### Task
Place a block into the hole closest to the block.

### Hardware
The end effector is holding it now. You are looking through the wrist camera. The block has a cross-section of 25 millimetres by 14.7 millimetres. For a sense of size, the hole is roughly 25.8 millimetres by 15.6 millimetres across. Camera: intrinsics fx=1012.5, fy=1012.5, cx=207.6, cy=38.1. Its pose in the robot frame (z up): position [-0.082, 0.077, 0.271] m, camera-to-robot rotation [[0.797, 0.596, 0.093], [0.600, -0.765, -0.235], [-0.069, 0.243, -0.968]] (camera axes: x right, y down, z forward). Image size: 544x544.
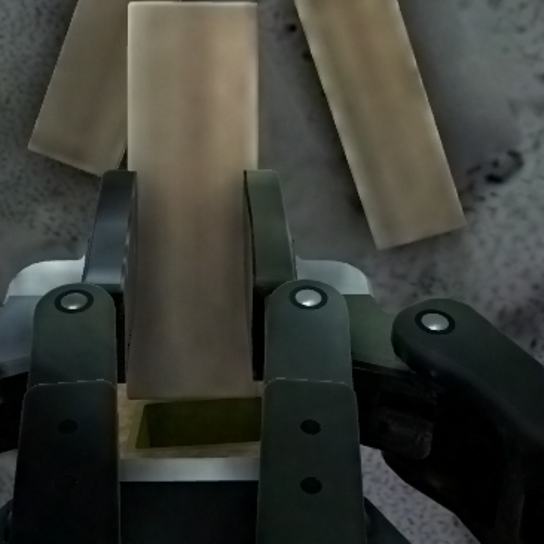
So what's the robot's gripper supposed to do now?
Tilt the block's rear end 8° left and 14° toward the camera, pivoting on its leading end. Turn it 8° clockwise, as seen from its rear end. Move the block 1 mm right and 10 mm away from the camera. Then push it straight in.

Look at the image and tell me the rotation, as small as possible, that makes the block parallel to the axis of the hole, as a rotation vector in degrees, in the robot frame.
[11, 10, 6]

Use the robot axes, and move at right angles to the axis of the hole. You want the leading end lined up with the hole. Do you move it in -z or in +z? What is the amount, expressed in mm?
10 mm -z

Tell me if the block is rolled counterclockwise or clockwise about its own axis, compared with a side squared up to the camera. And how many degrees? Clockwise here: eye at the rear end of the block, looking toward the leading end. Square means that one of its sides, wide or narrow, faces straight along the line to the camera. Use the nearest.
2° counterclockwise

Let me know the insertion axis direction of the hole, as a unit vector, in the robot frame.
[0.69, -0.72, 0.00]

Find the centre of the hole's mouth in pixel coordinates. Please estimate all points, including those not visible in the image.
(200, 421)

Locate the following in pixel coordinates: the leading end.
(191, 387)

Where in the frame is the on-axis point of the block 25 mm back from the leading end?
(191, 259)

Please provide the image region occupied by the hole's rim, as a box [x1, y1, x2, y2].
[134, 396, 262, 449]

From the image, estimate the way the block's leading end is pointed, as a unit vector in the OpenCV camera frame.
[0.00, 1.00, -0.01]

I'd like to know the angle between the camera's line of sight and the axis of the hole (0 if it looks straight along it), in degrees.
56

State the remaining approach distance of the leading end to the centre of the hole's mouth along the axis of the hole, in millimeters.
15 mm

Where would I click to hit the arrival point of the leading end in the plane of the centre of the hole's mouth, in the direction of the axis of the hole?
(200, 452)

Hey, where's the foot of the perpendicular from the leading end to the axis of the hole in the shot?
(191, 359)
